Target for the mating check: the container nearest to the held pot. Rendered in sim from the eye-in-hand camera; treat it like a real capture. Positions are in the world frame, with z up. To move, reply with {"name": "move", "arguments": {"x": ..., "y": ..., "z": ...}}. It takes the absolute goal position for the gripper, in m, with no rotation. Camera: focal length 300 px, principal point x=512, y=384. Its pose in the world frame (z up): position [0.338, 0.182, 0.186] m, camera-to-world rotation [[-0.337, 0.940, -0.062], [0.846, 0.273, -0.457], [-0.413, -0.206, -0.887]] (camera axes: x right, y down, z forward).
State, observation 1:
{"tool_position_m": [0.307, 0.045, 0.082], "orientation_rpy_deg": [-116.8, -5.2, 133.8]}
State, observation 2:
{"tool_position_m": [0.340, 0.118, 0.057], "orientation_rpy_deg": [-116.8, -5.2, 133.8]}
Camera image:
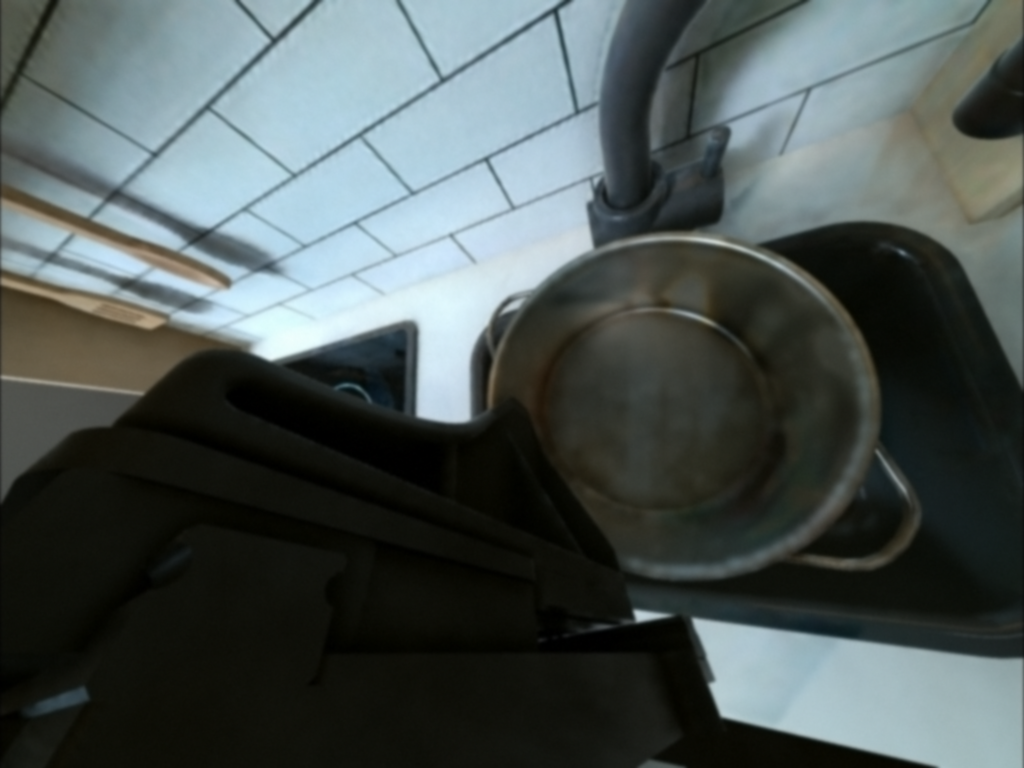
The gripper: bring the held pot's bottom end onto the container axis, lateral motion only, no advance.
{"name": "move", "arguments": {"x": 0.343, "y": 0.131, "z": 0.057}}
